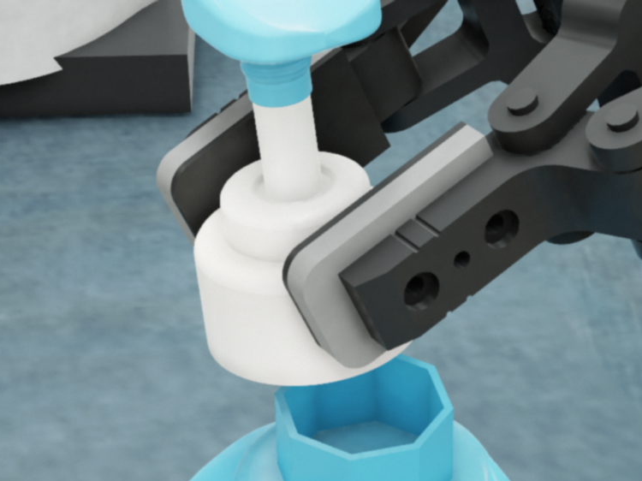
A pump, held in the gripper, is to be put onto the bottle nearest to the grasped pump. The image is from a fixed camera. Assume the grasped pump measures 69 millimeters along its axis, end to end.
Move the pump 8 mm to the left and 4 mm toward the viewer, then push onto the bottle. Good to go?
No. That move goes the wrong way. Tilt the pump's upper end 5° to the right and 7° toward the viewer, pivoting on its lower end. Shift the pump 8 mm to the right and 4 mm toward the viewer. Then slide it straight on.
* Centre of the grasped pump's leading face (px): [314, 326]
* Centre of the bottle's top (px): [363, 400]
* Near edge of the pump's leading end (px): [313, 385]
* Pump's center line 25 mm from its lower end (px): [295, 194]
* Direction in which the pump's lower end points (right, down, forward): [0.10, 0.84, 0.53]
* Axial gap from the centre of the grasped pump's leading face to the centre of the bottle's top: 13 mm
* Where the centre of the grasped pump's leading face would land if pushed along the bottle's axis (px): [316, 387]
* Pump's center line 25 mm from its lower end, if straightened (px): [310, 203]
